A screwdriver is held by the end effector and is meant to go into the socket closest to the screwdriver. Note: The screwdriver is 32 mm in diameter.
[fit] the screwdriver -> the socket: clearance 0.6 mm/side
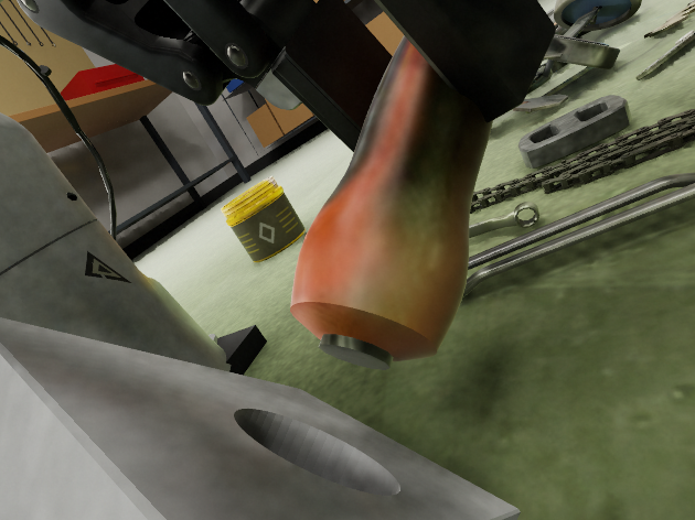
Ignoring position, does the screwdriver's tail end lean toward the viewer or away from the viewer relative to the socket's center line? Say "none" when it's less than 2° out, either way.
Away
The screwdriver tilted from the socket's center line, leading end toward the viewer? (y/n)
Yes
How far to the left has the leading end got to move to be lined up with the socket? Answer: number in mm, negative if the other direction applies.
-0.3
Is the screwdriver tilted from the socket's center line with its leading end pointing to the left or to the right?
Right
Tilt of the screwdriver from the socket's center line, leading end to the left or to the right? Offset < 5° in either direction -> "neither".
Right
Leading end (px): x=353, y=357
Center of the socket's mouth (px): x=316, y=447
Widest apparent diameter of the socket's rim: 182 px
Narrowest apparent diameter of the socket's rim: 42 px
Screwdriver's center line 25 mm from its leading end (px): x=389, y=239
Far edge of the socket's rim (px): x=323, y=431
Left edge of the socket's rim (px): x=237, y=410
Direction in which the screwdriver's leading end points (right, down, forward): [-0.31, 0.93, -0.21]
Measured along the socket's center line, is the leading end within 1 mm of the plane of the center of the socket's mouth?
No
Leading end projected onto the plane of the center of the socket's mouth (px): x=315, y=446
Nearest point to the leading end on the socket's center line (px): x=355, y=358
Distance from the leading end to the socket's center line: 0.3 mm
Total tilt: 13°
